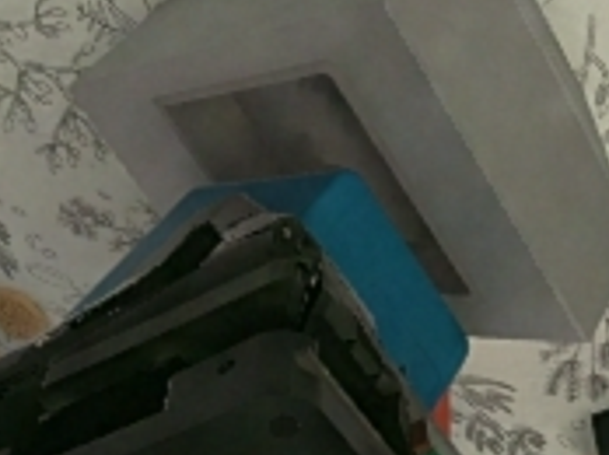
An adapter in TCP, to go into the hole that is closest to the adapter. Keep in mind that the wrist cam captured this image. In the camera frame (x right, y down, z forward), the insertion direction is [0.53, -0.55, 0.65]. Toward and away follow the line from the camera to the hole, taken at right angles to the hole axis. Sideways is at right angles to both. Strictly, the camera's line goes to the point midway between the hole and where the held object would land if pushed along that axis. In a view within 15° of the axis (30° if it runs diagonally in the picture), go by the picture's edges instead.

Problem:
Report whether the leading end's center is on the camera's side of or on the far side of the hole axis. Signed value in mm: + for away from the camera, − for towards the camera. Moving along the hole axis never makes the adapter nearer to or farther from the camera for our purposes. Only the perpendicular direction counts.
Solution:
14.3

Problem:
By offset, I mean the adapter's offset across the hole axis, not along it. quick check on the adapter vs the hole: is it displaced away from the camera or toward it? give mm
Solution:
away from the camera, 14.3 mm

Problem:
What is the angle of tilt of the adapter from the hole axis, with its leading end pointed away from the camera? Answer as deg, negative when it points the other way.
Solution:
1

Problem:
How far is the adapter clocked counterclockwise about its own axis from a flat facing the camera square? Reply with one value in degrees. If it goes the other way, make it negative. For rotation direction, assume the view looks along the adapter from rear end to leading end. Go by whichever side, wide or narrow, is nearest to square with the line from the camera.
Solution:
-31

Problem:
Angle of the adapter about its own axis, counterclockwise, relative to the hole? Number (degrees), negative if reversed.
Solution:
1

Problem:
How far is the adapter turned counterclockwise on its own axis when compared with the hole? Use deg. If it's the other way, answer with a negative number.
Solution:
1

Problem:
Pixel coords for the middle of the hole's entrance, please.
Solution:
(309, 198)

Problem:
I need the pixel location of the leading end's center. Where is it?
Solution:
(333, 260)

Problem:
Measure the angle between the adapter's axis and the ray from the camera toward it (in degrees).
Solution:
60 degrees

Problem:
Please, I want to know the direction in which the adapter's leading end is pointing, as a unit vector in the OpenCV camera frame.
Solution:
[0.53, -0.53, 0.67]

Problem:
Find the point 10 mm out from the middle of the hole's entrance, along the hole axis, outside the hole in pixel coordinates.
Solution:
(285, 226)

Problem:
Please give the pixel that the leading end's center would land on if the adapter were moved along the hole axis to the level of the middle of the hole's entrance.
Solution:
(336, 256)
